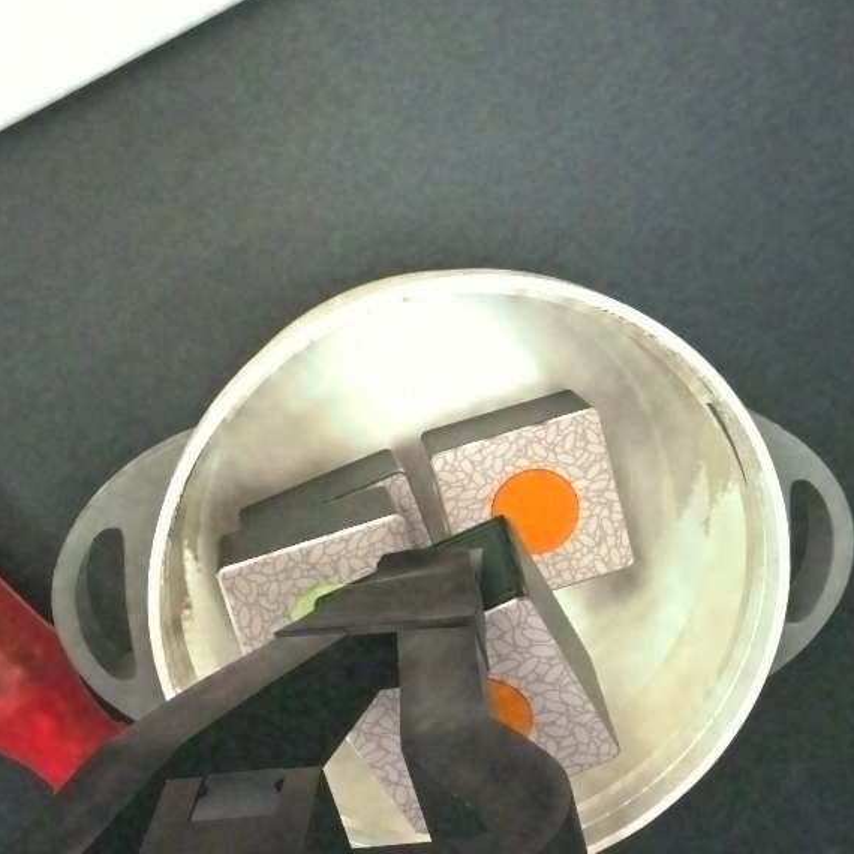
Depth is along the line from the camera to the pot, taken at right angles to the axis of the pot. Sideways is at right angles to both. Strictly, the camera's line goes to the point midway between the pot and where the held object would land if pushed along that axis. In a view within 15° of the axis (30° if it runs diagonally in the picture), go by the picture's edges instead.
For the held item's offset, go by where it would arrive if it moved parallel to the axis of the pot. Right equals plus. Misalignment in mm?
-6.1 mm
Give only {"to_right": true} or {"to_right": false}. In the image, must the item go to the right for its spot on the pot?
{"to_right": true}
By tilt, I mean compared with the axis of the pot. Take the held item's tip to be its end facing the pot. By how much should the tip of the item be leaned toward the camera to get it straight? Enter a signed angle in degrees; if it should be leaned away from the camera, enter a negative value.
-13.3°
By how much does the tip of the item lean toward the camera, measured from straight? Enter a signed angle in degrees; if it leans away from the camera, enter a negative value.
13.3°
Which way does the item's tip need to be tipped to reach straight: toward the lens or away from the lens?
Away from the lens, by 13.3°.
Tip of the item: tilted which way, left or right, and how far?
8.0° to the right
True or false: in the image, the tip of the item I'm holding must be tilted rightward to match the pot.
False
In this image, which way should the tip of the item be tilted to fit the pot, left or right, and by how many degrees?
Left, 8.0 degrees
